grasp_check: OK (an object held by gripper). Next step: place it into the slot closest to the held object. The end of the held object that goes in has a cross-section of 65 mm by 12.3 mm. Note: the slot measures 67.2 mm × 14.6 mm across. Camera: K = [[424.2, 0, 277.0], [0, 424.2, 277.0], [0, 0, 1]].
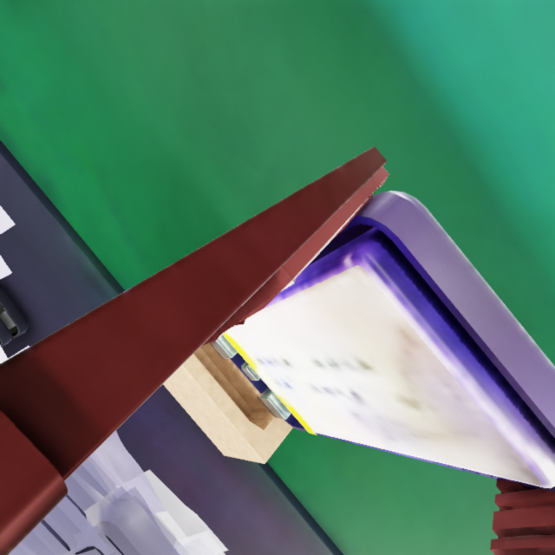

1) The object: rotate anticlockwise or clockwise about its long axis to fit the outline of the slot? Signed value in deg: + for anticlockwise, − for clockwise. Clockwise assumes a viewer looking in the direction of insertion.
-1
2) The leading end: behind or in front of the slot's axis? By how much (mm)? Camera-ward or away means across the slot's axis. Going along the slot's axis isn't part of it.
0.4 mm in front
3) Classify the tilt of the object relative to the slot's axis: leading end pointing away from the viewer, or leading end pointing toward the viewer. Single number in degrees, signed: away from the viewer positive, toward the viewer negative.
10
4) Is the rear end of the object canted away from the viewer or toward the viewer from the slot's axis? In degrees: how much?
10° toward
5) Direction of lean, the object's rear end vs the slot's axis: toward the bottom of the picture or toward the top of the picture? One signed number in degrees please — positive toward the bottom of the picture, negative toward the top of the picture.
2
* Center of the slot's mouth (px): (228, 374)
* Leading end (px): (249, 369)
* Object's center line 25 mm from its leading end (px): (268, 368)
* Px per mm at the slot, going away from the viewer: 1.8
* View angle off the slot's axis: 24°
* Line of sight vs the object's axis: 18°
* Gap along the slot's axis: 24.3 mm
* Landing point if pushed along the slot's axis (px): (228, 373)
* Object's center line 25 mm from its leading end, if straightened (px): (277, 364)
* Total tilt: 10°
